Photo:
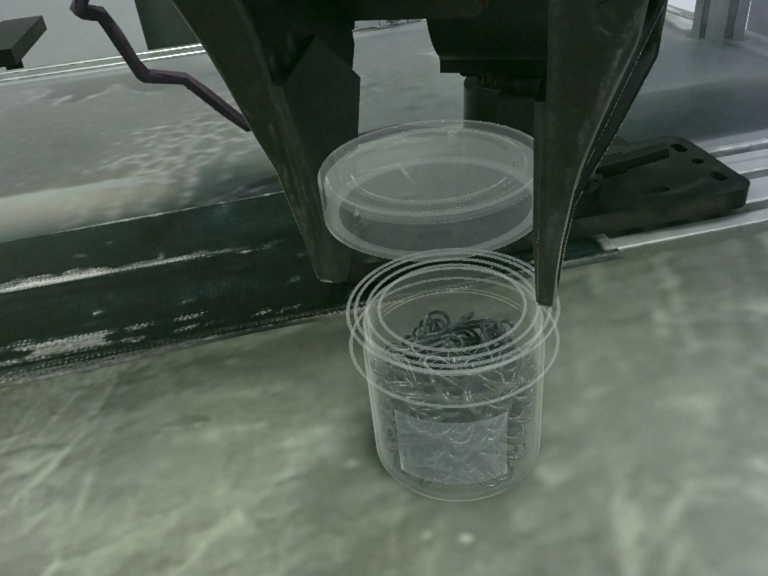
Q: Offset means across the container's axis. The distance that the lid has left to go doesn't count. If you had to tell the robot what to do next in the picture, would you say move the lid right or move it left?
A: I'd say move it right.
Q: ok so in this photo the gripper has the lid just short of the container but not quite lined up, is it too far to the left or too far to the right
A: too far to the left
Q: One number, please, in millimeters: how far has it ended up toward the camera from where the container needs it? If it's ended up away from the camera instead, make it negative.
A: -5.7 mm
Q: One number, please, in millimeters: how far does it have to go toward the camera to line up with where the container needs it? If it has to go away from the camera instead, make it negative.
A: +5.7 mm
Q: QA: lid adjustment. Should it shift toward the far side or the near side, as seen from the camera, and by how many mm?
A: Near side, 5.7 mm
